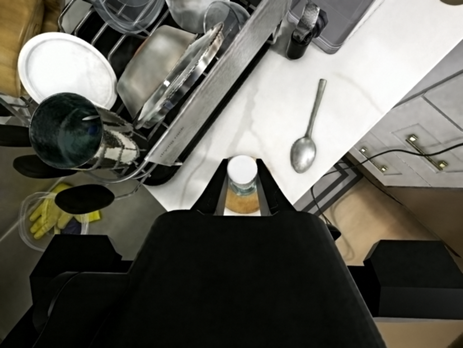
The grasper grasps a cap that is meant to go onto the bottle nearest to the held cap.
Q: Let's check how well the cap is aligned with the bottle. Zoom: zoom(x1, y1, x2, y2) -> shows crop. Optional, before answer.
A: zoom(200, 130, 300, 230)
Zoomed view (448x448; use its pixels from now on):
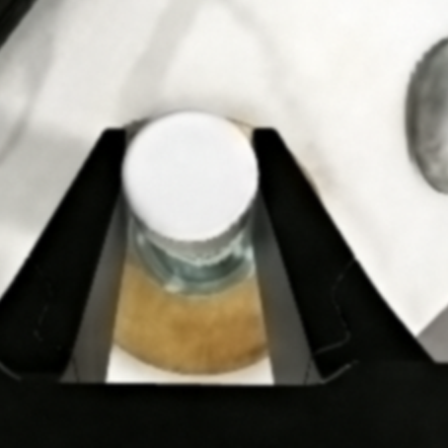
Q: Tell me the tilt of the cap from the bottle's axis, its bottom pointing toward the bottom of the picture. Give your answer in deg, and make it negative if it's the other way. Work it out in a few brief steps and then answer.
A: Bottom at (190, 195)
20 mm back along its center line: (189, 174)
If it were straight, that would be at (188, 190)
The difference has a component of 15.1 px toward the top of the picture
At about 6.09 px/mm, that's 15.1 / 6.09 = 2.5 mm
Its tail end leans asin(2.5 / 20) = 7° that way, so its bottom points toward the bottom of the picture
=> 7
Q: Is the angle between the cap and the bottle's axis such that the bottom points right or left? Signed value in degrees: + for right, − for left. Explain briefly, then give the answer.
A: Bottom at (190, 195)
20 mm back along its center line: (189, 174)
If it were straight, that would be at (188, 190)
The difference has a component of 0.6 px right
At about 6.11 px/mm, that's 0.6 / 6.11 = 0.1 mm
Its tail end leans asin(0.1 / 20) = 0° that way
=> 0
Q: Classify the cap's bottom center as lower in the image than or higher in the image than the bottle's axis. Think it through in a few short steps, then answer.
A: Bottom at (190, 195), bottle at (197, 222)
Gap along the axis ≈ 19.4 mm
Pushed straight on, it lands at (192, 199)
Its miss has a component of 23.4 px toward the top of the picture
Scale that way ≈ 4.79 px/mm
Offset = 23.4 / 4.79 = 4.9 mm
=> Higher
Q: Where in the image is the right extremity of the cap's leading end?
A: (252, 195)
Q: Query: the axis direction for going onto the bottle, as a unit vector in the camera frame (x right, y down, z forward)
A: [0.07, 0.04, 1.00]
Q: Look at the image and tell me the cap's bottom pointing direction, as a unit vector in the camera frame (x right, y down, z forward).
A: [0.07, 0.17, 0.98]
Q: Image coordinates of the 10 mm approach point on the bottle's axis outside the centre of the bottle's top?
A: (197, 222)
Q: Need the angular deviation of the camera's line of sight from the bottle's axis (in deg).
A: 1 degree
